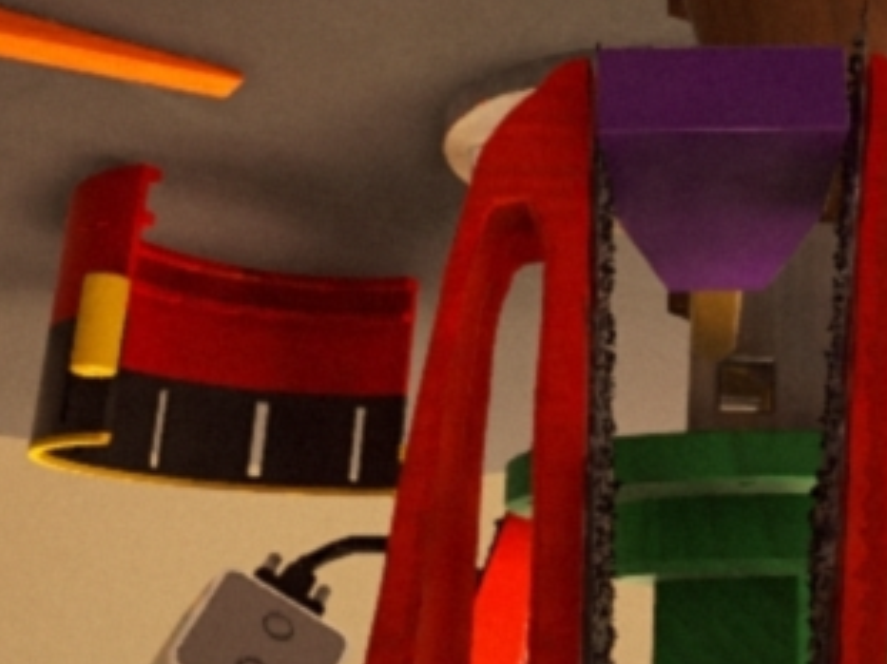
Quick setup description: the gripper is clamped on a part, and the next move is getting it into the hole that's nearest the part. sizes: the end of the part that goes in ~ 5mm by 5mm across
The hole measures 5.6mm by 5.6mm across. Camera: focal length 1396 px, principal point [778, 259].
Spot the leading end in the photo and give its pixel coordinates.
[712, 341]
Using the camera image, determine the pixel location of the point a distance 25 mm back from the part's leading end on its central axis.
[714, 285]
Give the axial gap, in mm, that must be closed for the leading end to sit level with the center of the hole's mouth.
Can't tell exactly when looking along the axis: about 0 to 7 mm. A side view would help.
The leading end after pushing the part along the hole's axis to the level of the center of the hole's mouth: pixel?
[712, 342]
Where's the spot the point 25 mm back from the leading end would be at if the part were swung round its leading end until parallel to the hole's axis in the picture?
[719, 286]
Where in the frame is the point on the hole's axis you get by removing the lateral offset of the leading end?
[745, 384]
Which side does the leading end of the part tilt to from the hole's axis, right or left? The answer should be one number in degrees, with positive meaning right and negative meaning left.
1
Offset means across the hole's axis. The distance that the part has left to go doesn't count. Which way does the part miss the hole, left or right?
left
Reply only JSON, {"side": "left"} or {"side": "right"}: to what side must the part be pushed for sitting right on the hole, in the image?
{"side": "right"}
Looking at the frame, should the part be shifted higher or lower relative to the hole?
Lower
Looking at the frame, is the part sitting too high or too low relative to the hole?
Too high
